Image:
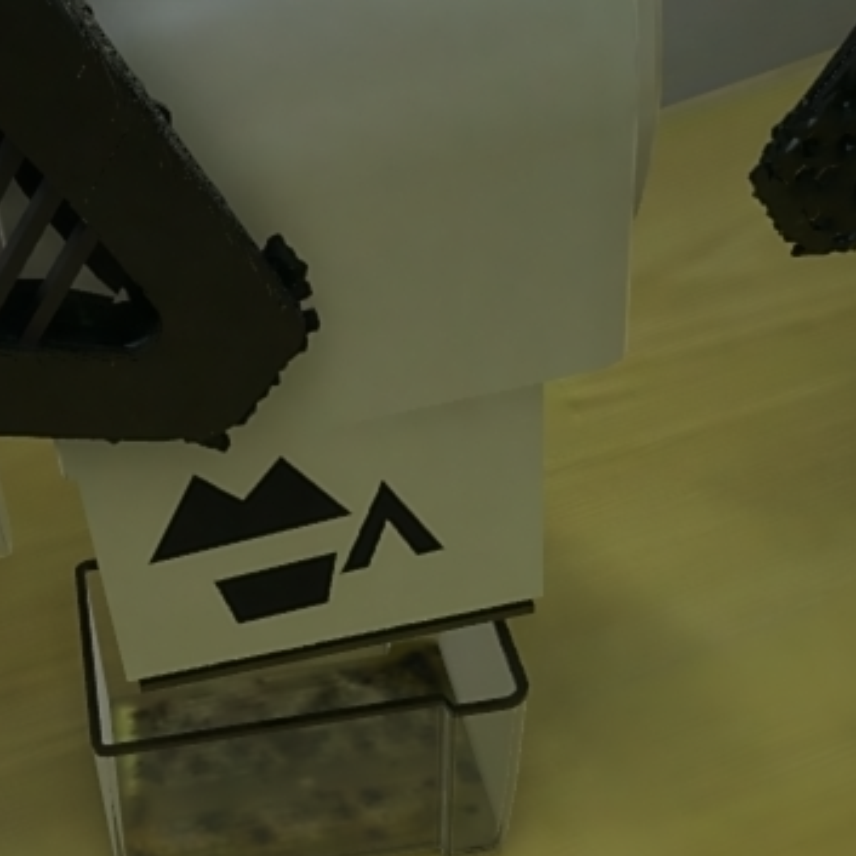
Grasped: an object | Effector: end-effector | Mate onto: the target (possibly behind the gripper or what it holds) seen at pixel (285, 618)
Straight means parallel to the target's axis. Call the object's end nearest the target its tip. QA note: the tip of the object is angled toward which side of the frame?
Right
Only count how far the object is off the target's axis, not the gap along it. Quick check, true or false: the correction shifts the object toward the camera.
False
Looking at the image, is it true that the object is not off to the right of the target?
No
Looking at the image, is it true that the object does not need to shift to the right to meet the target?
Yes
